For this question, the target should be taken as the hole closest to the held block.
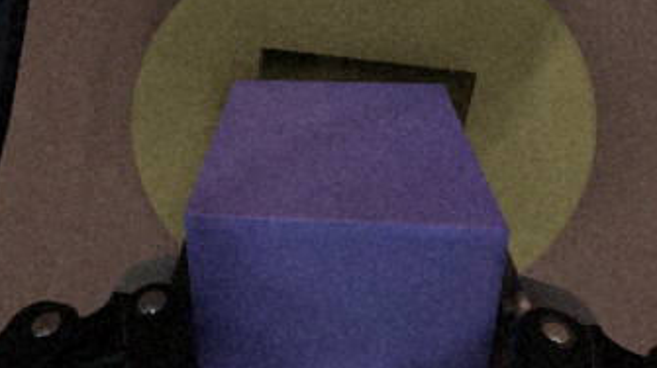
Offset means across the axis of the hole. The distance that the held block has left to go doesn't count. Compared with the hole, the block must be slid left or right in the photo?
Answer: Right

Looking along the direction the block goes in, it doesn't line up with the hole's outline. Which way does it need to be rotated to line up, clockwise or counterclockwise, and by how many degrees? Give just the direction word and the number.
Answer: clockwise 7
